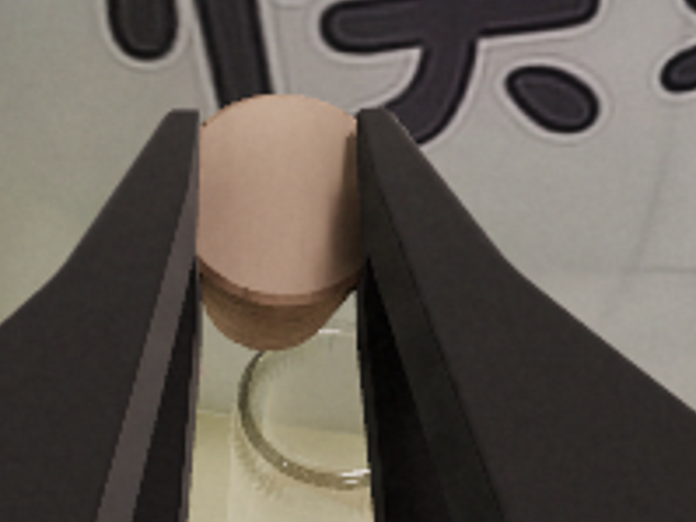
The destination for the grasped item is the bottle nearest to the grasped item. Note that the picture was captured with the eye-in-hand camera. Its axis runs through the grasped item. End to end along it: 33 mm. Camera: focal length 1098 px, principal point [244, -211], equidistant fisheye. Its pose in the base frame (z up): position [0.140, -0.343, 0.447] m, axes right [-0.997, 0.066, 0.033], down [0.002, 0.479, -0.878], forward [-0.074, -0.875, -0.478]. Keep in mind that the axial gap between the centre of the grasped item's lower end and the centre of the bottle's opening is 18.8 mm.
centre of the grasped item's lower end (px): [268, 289]
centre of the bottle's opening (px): [341, 395]
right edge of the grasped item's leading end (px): [336, 298]
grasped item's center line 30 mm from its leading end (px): [282, 205]
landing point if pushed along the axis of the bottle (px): [261, 366]
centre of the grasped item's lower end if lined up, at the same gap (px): [356, 321]

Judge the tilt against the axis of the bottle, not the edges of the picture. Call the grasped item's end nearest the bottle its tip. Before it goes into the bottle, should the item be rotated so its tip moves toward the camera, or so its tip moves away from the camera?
It should be rotated so its tip moves toward the camera.

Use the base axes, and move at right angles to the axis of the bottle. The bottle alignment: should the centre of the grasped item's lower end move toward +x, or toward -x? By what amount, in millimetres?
-x, 10.3 mm

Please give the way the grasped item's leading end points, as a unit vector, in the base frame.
[-0.02, -0.32, -0.95]

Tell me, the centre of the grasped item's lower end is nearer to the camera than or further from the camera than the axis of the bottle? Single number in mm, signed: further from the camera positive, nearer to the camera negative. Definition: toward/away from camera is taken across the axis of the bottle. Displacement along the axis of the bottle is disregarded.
+3.3

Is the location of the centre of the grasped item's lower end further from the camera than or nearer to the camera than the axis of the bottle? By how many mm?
further, 3.3 mm

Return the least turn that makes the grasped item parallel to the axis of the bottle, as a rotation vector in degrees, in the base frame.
[19, -1, 0]

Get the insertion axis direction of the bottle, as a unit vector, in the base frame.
[0.00, 0.00, -1.00]

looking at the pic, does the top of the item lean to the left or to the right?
right

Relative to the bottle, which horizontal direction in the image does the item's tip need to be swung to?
Right
